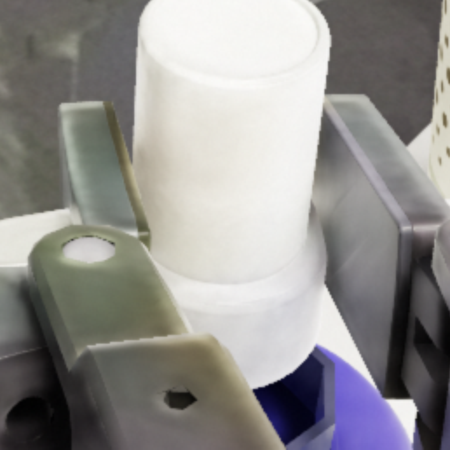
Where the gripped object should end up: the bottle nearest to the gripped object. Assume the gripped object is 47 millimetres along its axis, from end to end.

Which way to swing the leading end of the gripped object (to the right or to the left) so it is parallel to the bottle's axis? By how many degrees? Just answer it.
0°
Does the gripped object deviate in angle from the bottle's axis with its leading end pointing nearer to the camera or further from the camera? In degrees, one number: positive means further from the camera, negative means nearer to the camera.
-5
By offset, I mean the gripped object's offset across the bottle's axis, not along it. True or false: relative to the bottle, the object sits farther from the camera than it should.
True
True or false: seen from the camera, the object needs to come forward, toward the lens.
True
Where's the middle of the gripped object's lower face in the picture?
x=210, y=307
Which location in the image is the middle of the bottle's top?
x=249, y=382
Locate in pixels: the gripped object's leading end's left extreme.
x=102, y=292
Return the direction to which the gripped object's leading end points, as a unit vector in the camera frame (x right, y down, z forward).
[0.04, 0.80, 0.59]
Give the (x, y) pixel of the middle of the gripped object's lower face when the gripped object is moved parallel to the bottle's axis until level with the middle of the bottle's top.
x=208, y=326
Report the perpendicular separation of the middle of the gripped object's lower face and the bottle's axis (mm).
10.0
